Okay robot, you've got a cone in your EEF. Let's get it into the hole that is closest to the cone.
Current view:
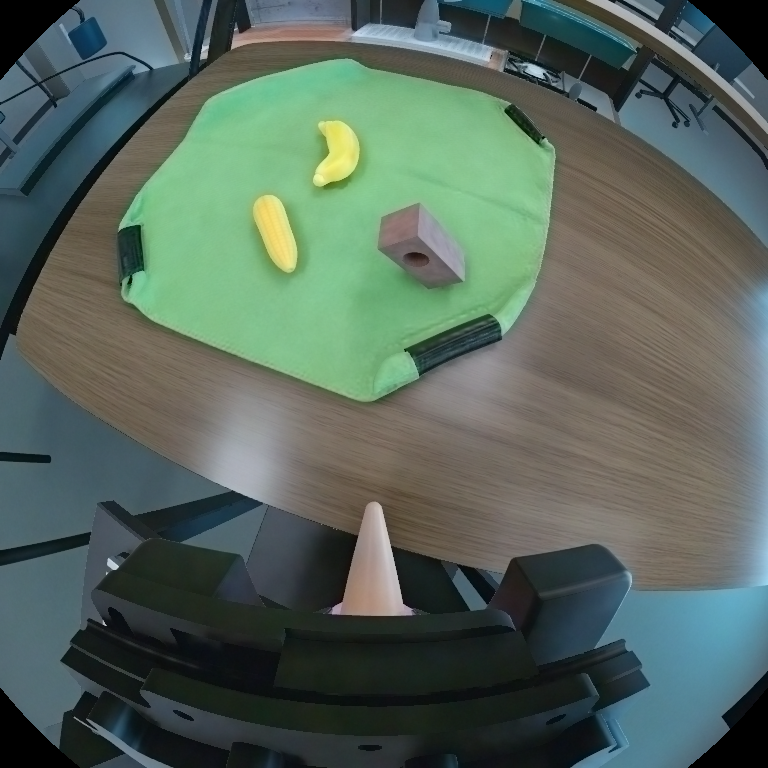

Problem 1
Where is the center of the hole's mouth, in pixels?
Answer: (415, 259)
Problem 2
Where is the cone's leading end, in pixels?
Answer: (373, 501)
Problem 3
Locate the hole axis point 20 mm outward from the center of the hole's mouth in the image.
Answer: (412, 298)
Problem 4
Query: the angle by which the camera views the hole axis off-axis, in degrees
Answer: 57
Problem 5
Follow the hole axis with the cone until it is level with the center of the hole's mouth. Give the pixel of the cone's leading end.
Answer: (397, 257)
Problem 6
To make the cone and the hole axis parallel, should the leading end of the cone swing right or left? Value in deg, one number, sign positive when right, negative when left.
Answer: 4
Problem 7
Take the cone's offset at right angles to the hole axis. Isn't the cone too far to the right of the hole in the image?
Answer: No
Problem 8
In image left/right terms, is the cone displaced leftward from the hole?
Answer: Yes
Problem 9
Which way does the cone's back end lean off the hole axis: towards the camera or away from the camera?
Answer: away
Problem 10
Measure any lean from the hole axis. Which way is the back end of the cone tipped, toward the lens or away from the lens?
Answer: Away from the lens
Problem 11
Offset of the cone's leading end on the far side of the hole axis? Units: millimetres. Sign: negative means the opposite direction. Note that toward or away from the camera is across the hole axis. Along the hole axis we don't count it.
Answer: -1
